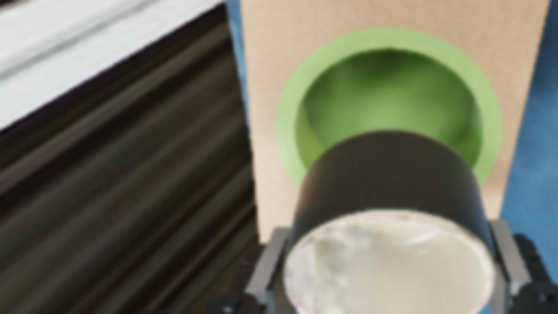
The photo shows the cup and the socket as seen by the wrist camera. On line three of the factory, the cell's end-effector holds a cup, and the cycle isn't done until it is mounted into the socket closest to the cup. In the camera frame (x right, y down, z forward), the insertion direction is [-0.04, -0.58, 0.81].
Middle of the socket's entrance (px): (389,139)
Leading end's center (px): (390,184)
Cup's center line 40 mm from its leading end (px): (390,282)
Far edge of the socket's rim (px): (389,214)
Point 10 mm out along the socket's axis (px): (389,155)
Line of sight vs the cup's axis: 43°
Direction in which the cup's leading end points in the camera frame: [-0.03, -0.70, 0.71]
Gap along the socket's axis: 6.9 mm
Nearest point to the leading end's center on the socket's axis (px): (389,150)
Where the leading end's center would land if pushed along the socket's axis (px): (390,172)
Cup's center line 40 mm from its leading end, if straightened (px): (390,267)
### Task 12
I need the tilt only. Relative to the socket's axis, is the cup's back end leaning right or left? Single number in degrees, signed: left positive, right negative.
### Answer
0
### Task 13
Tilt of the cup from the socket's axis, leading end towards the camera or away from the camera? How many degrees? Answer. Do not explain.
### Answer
Towards, 9°
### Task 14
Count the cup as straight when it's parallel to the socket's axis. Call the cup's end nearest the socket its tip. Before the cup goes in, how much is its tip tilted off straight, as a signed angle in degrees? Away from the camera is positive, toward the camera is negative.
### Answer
-9°
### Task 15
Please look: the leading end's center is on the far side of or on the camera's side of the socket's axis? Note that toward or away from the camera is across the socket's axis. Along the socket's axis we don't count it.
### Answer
Far side
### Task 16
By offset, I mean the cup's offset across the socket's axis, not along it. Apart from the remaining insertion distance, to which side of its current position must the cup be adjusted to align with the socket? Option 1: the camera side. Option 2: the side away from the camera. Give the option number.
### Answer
1
